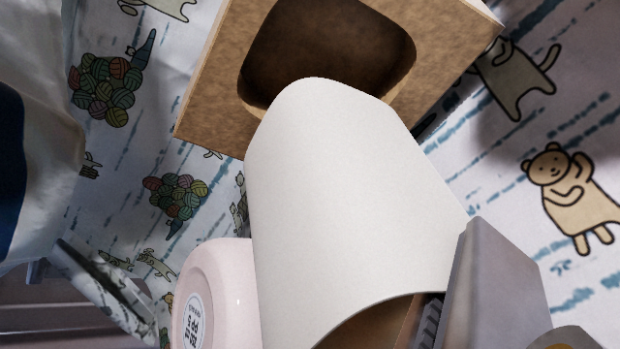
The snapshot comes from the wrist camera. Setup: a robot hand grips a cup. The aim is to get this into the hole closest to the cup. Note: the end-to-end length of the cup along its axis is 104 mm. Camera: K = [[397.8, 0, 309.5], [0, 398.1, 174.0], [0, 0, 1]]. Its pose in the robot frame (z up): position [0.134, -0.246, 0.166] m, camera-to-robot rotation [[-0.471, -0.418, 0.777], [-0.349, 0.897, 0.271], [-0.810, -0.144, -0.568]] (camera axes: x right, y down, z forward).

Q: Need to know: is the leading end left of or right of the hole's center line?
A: left
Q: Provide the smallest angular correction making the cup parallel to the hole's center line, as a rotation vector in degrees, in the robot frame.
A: [1, 6, -7]
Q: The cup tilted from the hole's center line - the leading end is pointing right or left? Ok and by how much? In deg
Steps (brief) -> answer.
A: Leading end at [320, 144]
50 mm back along its center line: [350, 222]
If it were straight, that would be at [330, 229]
The difference has a component of 20.0 px right
At about 2.58 px/mm, that's 20.0 / 2.58 = 7.8 mm
Its tail end leans asin(7.8 / 50) = 9° that way, so its leading end points left
Answer: left, 9 deg
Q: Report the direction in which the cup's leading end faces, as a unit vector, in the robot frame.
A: [0.93, -0.32, -0.14]
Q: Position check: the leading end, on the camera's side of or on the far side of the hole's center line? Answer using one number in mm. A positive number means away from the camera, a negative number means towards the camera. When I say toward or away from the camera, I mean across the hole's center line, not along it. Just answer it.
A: 31.4
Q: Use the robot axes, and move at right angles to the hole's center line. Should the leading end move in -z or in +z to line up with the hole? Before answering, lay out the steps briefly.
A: Move right ≈ 6.3 mm, along [-0.45, -0.48, -0.75]
Move away from the camera ≈ -31.4 mm, along [0.20, 0.76, -0.61]
z: 6.3 × -0.75 + -31.4 × -0.61 = 14.4 mm
Answer: +z
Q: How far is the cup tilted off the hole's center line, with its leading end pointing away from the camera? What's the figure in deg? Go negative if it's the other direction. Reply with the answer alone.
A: 2
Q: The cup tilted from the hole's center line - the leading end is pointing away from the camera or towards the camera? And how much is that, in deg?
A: away, 2 deg
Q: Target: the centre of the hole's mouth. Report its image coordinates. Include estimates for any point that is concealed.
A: [325, 76]
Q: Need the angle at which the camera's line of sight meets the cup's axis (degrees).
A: 40 deg
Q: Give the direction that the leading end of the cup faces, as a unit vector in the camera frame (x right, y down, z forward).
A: [-0.21, -0.66, 0.72]
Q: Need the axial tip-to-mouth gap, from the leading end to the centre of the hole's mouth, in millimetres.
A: 7.9 mm
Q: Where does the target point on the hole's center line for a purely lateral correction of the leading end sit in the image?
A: [326, 87]
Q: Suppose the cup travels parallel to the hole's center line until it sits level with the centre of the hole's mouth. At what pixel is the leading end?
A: [319, 133]
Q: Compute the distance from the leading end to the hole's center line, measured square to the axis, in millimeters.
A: 32.0 mm
